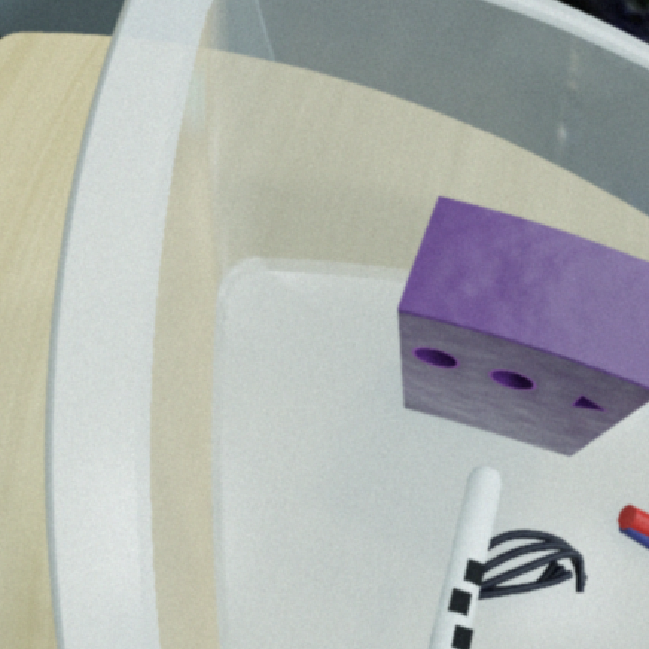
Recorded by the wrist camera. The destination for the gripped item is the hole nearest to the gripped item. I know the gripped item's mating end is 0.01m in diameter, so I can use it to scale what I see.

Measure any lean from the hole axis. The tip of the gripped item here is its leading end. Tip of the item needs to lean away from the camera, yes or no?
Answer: No
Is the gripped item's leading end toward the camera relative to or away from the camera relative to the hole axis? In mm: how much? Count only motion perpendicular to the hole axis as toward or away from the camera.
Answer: away, 2.3 mm
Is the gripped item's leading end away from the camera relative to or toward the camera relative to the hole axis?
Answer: away
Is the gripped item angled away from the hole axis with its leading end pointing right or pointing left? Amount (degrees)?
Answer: left, 3°
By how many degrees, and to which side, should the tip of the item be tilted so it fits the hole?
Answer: 3° to the right
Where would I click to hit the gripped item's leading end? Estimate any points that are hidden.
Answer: x=486, y=473
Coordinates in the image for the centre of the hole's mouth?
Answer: x=512, y=380
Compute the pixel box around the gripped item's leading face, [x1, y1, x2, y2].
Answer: [470, 465, 501, 481]
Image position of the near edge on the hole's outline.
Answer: x=514, y=372
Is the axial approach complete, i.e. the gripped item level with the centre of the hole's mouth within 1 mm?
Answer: no
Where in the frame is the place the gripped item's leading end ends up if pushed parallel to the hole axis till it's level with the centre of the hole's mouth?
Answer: x=511, y=382
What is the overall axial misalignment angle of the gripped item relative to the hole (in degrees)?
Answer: 18°
